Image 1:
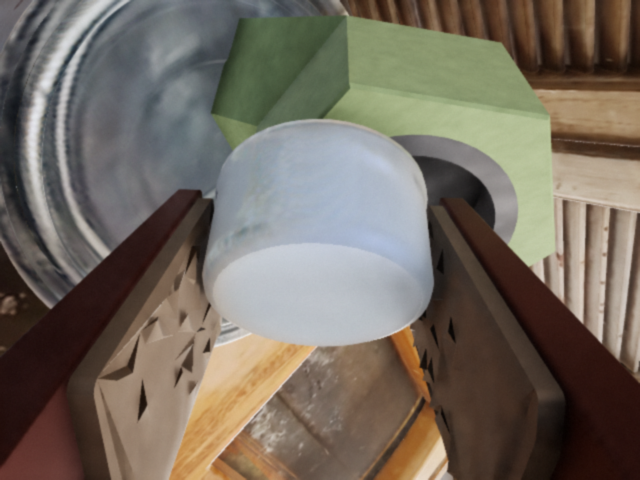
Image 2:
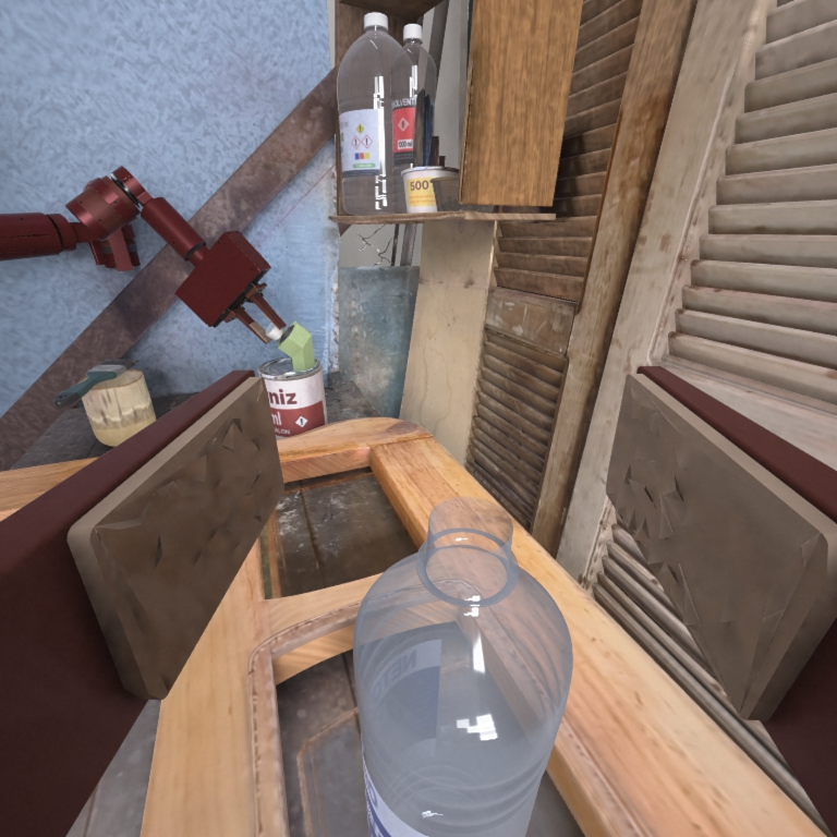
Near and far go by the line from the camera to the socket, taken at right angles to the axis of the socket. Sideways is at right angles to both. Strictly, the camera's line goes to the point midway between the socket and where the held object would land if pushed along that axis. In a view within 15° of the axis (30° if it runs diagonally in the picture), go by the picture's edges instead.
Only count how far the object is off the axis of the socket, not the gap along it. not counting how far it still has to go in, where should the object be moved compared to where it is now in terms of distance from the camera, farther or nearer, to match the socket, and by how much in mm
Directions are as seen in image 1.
farther, 14 mm

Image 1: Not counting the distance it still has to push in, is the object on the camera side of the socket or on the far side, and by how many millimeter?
On the camera side, 14 mm.

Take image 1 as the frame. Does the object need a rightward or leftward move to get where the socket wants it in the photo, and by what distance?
Rightward, 13 mm

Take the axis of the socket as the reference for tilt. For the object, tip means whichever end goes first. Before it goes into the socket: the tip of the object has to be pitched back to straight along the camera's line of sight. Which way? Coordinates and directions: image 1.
Away from the lens

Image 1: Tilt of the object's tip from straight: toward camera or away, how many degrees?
Toward, 9°
